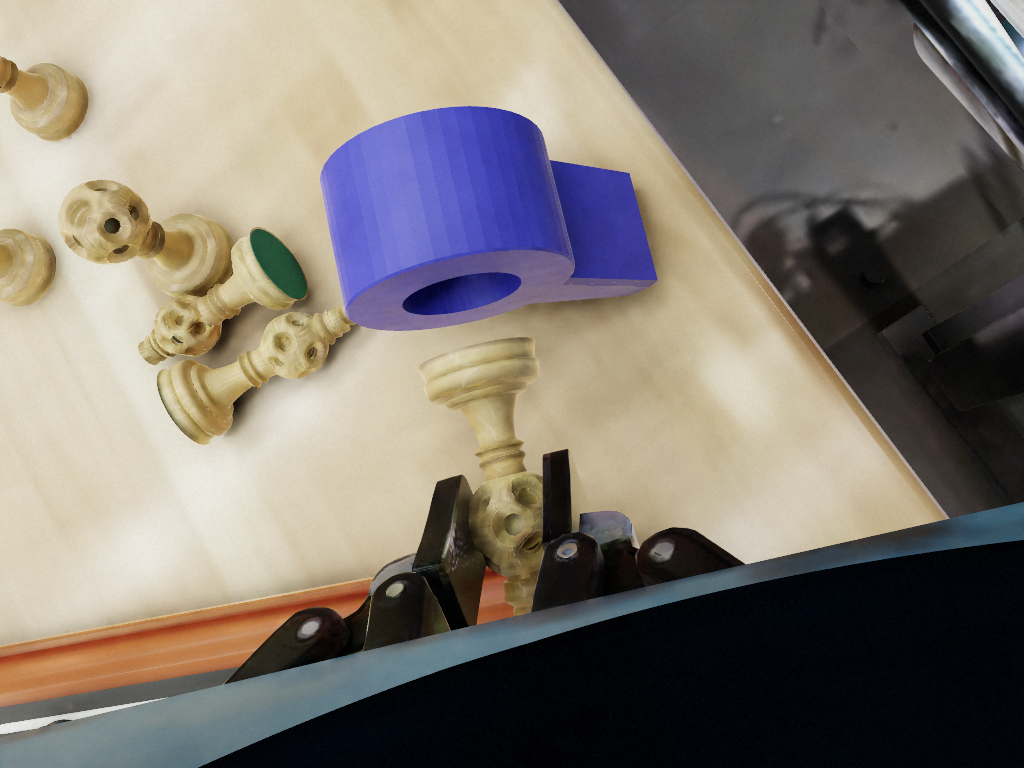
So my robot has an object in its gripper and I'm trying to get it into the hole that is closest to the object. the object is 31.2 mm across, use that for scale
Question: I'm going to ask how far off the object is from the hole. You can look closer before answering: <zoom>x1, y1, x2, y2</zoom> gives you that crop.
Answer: <zoom>210, 160, 770, 720</zoom>
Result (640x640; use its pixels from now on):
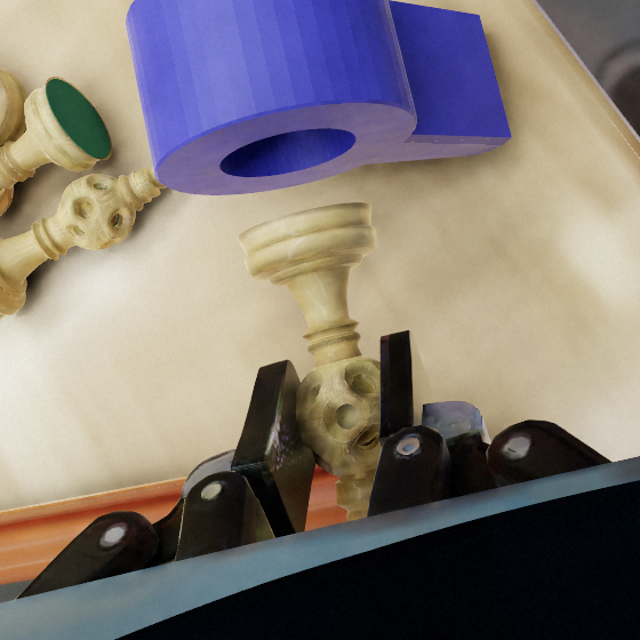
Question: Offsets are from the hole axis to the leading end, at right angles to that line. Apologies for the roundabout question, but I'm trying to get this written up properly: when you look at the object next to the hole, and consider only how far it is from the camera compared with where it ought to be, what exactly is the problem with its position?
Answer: It's too close to the camera
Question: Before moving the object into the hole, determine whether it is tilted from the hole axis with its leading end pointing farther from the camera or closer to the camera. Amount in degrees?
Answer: closer, 2 degrees
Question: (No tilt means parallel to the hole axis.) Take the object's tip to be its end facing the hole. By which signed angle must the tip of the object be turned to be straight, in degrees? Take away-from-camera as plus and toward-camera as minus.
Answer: +2°
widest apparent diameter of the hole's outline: 139 px
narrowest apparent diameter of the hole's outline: 40 px
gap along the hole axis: 1.72 cm
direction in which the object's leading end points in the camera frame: [-0.24, -0.96, 0.13]
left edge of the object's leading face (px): x=237, y=240
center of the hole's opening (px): x=288, y=154
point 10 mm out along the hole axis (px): x=297, y=195
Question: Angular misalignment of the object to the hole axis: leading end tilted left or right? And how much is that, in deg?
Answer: left, 1 degree
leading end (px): x=304, y=223
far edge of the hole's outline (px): x=292, y=172
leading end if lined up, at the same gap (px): x=304, y=225
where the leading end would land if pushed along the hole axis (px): x=288, y=151
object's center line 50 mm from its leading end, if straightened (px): x=353, y=443
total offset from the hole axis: 0.17 cm
